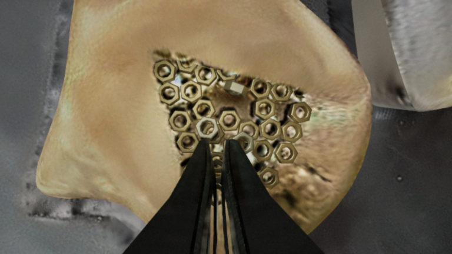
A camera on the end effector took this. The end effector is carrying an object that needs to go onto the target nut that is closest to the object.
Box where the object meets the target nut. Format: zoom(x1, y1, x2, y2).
zoom(170, 110, 270, 210)
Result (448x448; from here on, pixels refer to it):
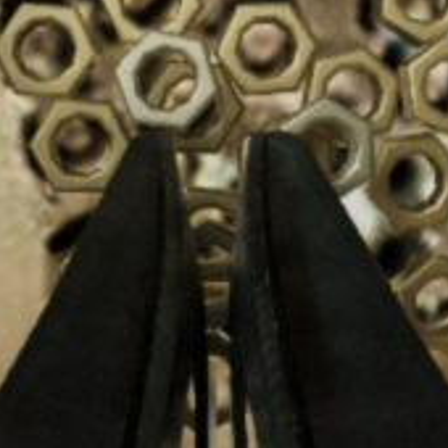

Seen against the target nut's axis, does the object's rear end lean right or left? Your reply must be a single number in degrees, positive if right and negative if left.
-3

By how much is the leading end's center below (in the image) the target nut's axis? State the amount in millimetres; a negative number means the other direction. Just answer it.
2.6

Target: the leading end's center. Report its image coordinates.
(210, 269)

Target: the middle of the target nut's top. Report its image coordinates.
(210, 236)

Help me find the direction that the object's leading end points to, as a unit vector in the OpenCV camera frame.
[-0.03, 0.03, 1.00]

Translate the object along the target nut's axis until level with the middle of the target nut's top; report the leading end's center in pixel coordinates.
(209, 267)

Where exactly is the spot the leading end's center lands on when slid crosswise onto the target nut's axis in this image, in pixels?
(211, 239)

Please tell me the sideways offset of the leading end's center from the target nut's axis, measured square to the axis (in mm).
2.6 mm
